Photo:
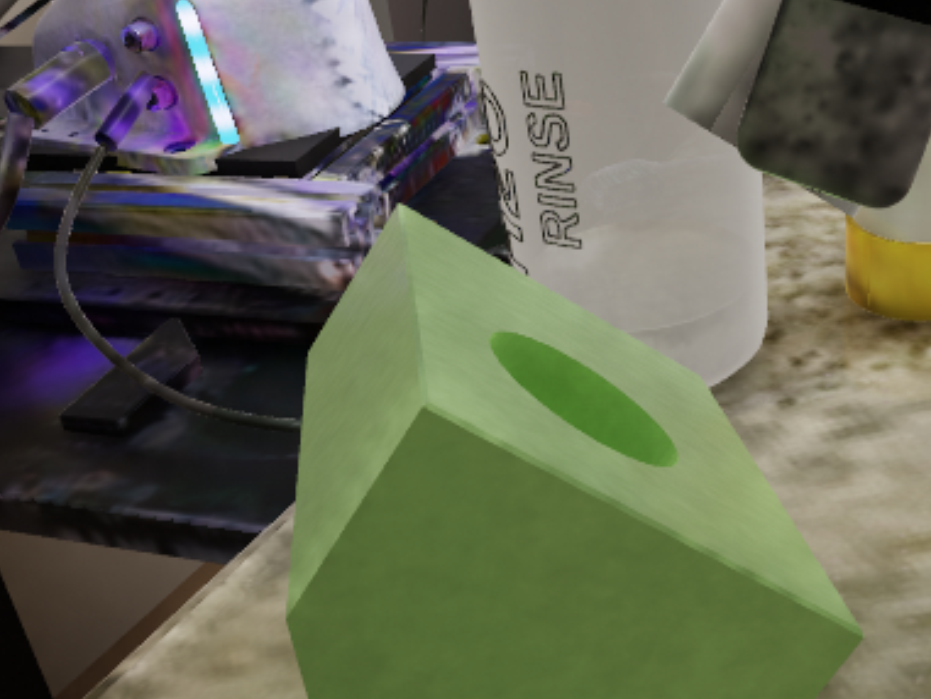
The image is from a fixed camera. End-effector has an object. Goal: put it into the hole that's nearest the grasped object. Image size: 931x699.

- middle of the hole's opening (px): (585, 397)
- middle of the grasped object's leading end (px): (757, 160)
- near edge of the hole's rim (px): (567, 422)
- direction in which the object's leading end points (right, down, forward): [-0.50, 0.83, 0.24]
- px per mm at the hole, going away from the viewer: 1.7
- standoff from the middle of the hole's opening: 41 mm
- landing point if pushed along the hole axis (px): (594, 397)
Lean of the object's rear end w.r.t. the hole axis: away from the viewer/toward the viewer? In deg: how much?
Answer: away, 2°
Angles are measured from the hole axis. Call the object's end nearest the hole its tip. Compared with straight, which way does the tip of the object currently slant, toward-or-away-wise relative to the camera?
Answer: Toward the camera
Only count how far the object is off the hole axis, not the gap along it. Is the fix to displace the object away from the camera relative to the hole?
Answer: No
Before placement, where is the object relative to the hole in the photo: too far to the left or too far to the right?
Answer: It's too far to the right.
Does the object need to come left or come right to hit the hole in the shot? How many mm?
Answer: Left, 1 mm
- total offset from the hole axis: 3 mm
